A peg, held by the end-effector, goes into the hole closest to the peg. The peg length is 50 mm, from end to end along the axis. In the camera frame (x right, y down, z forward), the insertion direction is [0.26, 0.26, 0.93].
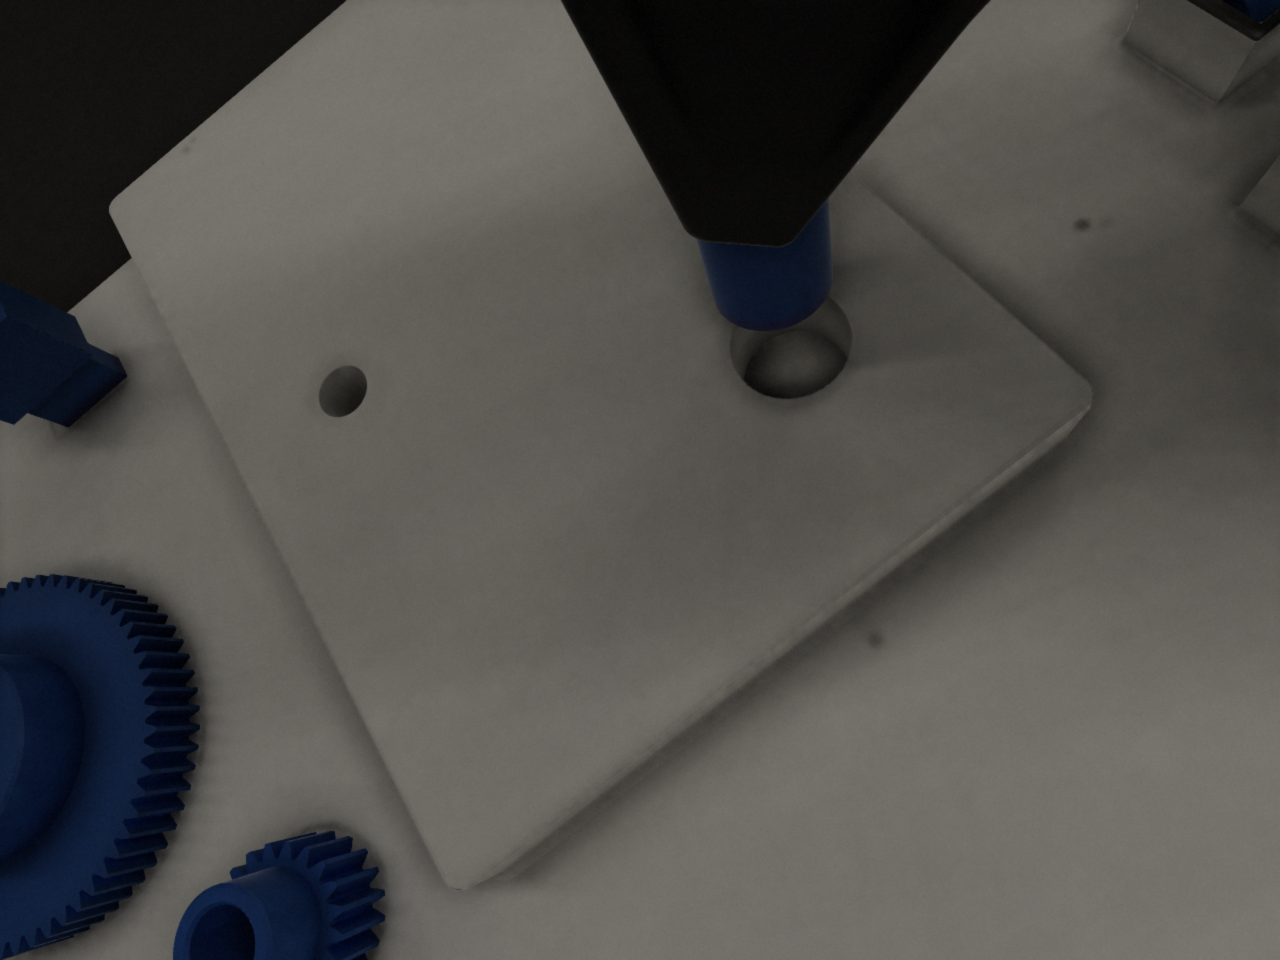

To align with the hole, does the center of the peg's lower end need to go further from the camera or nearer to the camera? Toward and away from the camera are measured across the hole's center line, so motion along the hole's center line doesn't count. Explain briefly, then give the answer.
Bottom at (771, 283), hole at (789, 342)
Gap along the axis ≈ 8.4 mm
Pushed straight in, it lands at (777, 312)
Its miss has a component of 31.4 px further from the camera
Scale that way ≈ 6.33 px/mm
Offset = 31.4 / 6.33 = 5.0 mm
=> nearer
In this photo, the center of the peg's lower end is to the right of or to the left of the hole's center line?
left
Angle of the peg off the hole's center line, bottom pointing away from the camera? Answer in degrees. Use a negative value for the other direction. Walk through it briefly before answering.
If it were straight, the peg would be seen about 30° from end-on
It's seen about 39° from end-on
Its back end leans 39 - 30 = 9° further from the camera, so its bottom points nearer to the camera
=> -9
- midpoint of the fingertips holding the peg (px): (711, 184)
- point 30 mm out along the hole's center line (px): (766, 218)
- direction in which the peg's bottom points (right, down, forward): [0.27, 0.40, 0.88]
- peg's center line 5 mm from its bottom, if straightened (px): (767, 263)
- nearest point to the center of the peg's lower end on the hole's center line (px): (784, 314)
